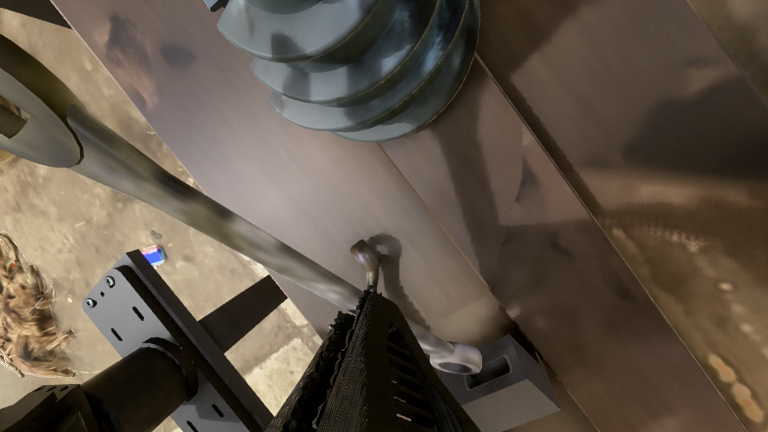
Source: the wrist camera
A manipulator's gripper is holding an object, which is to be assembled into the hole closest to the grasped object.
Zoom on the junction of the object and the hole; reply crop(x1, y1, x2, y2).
crop(410, 282, 560, 432)
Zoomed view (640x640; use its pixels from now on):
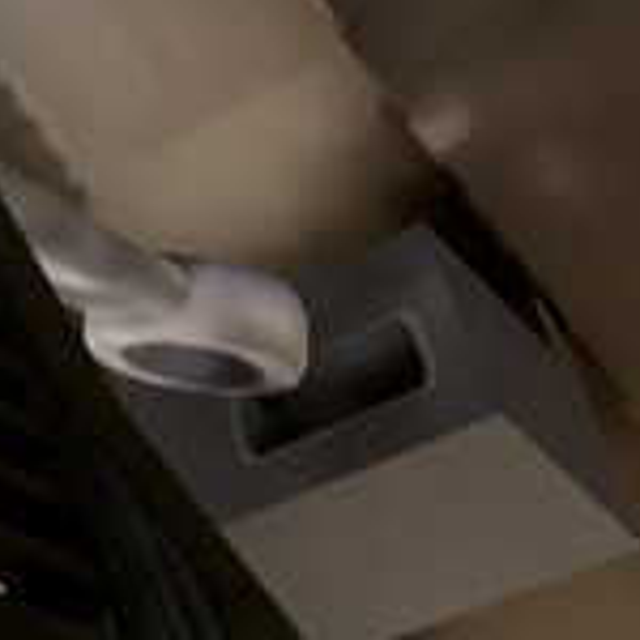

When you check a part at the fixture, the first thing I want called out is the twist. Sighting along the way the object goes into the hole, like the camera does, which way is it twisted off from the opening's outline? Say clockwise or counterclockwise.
clockwise

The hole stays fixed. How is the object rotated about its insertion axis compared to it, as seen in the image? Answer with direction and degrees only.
clockwise 21 degrees

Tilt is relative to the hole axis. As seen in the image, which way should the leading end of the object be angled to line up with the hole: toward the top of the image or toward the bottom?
bottom

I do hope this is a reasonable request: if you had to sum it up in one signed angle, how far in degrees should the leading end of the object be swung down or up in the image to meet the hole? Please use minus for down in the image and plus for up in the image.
-6°

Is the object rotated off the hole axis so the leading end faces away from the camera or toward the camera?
Away

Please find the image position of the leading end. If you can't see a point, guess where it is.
[254, 360]

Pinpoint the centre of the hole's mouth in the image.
[327, 387]

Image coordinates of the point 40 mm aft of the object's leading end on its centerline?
[56, 248]

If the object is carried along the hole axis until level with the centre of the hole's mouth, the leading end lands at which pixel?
[318, 412]

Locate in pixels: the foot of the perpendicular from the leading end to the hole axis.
[264, 334]

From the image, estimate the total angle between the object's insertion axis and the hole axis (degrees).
7°
